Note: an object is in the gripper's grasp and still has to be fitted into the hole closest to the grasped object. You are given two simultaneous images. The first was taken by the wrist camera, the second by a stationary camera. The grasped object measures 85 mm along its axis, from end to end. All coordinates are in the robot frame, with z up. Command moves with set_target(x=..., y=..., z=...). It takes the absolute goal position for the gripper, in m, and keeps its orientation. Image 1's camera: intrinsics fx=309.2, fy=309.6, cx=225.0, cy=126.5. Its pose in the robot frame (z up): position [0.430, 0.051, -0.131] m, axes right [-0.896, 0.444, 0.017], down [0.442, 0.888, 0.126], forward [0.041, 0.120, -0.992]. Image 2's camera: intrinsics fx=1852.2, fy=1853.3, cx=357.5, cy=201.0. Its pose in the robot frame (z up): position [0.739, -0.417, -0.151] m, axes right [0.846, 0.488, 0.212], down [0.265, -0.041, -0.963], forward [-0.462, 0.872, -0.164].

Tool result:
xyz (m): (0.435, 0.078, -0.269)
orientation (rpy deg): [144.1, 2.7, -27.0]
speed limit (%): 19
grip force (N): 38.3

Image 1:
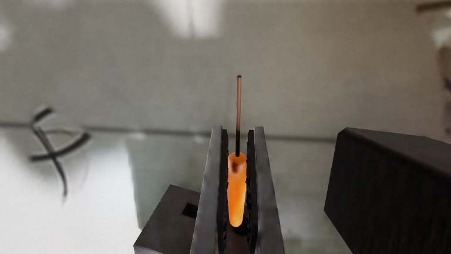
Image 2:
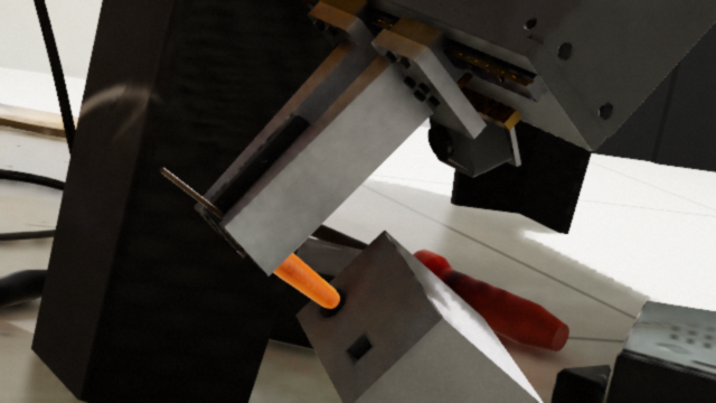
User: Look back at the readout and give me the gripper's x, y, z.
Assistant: (0.435, 0.078, -0.269)
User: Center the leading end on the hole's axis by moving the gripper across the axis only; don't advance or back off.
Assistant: set_target(x=0.432, y=0.080, z=-0.269)
